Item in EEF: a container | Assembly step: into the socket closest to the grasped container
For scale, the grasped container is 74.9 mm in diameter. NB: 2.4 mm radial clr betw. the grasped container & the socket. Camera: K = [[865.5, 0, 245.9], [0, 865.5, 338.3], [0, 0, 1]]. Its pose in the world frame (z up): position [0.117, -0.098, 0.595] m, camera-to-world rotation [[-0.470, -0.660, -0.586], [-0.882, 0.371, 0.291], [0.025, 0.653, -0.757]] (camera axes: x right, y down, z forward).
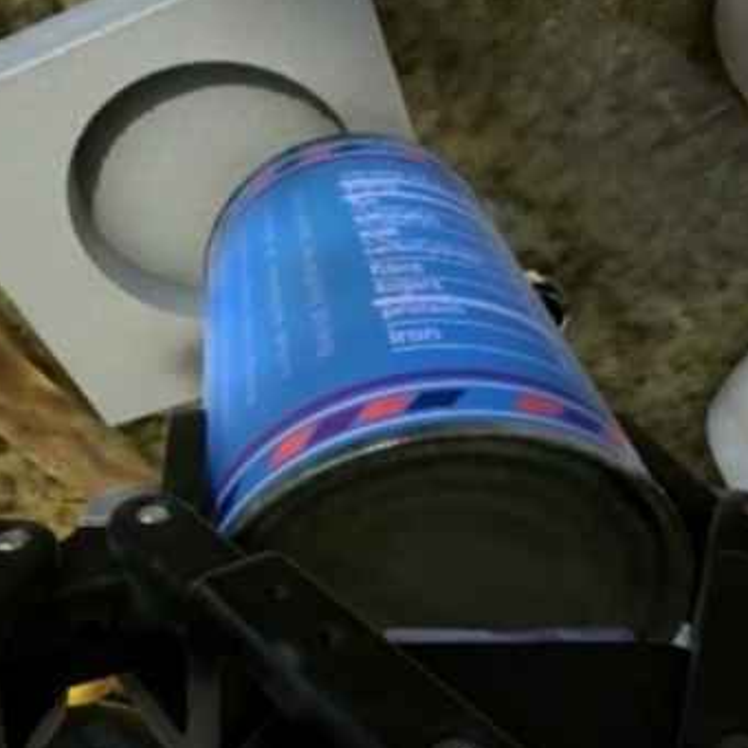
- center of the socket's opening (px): (216, 204)
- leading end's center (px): (348, 272)
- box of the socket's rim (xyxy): [66, 61, 364, 318]
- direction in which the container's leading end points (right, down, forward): [-0.03, -0.54, 0.84]
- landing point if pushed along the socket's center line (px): (340, 230)
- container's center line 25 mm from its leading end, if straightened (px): (360, 334)

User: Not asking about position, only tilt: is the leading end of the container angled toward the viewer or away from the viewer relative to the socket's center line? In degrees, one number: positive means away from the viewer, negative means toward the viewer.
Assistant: 8

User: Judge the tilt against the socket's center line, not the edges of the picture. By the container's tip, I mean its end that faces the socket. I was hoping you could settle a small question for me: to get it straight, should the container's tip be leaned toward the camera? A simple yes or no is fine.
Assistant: Yes

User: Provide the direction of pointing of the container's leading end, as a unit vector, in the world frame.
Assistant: [-0.12, 0.07, -0.99]

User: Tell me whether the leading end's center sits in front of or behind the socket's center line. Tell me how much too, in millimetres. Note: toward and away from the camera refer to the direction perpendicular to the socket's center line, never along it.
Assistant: behind, 12.5 mm

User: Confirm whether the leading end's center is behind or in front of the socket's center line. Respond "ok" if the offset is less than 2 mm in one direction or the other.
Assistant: behind

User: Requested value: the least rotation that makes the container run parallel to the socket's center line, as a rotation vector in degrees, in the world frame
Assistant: [-4, -7, 0]

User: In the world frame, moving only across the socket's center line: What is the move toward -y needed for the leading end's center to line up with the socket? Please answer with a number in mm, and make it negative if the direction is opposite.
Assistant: -25.8

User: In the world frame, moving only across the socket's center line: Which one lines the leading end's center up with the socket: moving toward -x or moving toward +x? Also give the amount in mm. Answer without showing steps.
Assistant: +x, 23.8 mm
